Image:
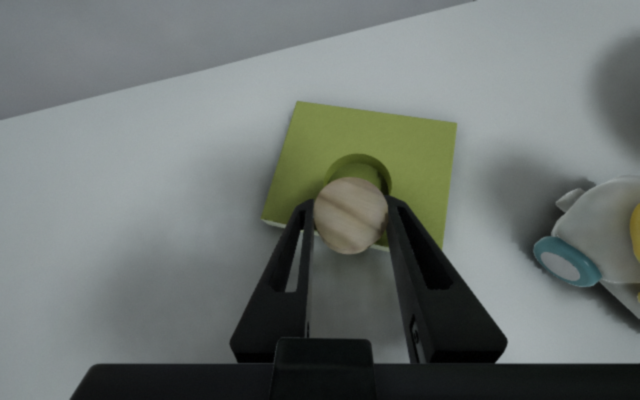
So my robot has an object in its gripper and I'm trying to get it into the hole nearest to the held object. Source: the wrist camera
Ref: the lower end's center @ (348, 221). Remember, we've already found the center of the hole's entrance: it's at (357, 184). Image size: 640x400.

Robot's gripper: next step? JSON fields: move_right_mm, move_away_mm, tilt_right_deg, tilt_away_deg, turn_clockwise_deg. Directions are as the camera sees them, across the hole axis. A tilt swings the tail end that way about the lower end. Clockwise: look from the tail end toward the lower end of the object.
{"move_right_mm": 4.3, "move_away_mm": 22.1, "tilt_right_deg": -4, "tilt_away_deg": 2, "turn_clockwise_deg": 0}

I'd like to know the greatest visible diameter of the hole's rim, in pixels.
68 px

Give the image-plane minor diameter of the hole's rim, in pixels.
63 px

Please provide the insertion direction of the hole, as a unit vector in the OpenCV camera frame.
[0.11, 0.29, 0.95]

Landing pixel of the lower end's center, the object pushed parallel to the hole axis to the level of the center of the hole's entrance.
(348, 224)

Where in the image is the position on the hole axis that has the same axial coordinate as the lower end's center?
(357, 179)

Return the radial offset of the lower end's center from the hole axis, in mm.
23 mm
